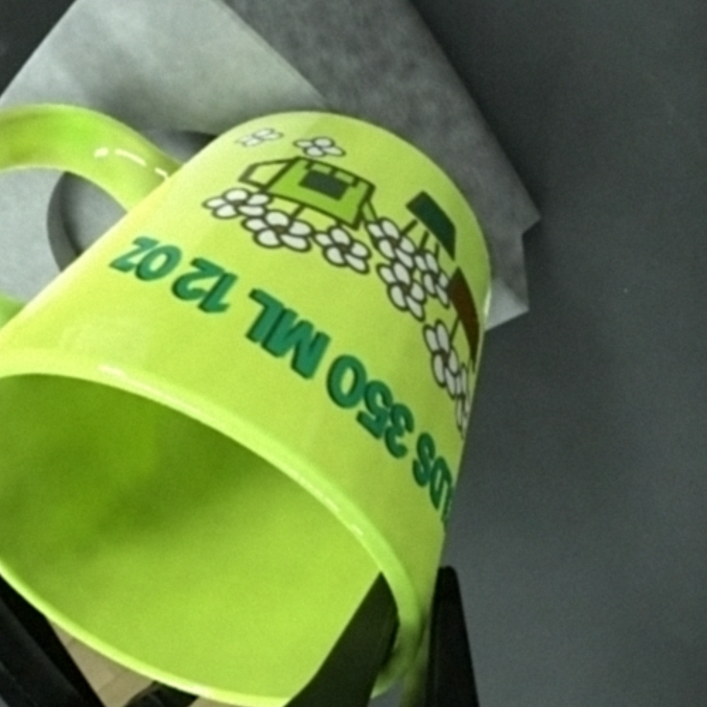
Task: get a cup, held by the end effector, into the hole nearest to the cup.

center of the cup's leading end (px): (323, 269)
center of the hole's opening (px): (194, 263)
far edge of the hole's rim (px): (178, 356)
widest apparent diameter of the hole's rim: 315 px
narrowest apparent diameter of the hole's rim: 221 px
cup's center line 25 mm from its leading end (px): (291, 325)
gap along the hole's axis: 11.2 mm
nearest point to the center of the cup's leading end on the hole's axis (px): (184, 291)
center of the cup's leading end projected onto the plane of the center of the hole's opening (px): (328, 240)
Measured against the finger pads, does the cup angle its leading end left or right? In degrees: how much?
0 degrees
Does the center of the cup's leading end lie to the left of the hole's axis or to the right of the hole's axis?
right
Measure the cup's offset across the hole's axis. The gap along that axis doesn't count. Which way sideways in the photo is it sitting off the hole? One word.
right
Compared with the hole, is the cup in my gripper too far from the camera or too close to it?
It's too close to the camera.
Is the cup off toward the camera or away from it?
toward
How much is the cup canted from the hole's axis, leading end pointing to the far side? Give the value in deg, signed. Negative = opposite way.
10
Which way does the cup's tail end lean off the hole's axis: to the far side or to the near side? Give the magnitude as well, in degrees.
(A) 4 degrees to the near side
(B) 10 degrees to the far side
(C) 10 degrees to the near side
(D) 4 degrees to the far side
C
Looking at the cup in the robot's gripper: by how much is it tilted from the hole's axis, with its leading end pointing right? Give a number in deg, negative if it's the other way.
13
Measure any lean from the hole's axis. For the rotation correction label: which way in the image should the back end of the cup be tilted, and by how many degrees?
Right, 13°
